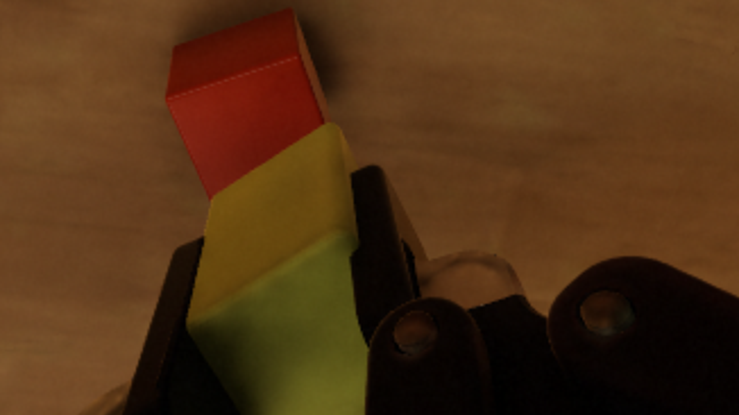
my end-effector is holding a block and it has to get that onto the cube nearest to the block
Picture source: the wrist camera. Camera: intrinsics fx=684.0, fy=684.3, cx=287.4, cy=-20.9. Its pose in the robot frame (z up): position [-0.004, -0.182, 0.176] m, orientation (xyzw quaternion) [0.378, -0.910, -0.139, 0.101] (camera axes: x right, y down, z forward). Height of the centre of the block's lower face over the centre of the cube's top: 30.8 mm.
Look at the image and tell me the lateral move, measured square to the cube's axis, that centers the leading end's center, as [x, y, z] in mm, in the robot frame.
[5.3, 6.5, 0.0]
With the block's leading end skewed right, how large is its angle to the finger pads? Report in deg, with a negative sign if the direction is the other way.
0
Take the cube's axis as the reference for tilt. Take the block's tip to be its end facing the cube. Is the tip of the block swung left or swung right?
It's swung right.
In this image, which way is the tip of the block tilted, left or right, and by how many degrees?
Right, 5 degrees
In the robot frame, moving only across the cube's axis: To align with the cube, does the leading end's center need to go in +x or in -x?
+x
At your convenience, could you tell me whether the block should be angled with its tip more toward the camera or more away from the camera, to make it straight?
Toward
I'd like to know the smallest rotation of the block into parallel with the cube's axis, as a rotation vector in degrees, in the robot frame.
[0, -7, 0]
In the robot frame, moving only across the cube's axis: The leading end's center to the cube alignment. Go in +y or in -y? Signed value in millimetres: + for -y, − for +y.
-6.5
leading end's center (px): (303, 217)
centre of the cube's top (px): (254, 134)
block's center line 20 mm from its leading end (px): (304, 289)
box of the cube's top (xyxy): [161, 52, 342, 210]
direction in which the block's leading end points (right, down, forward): [0.01, -0.24, 0.97]
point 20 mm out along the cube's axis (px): (257, 187)
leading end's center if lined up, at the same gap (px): (259, 222)
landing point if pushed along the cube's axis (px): (290, 130)
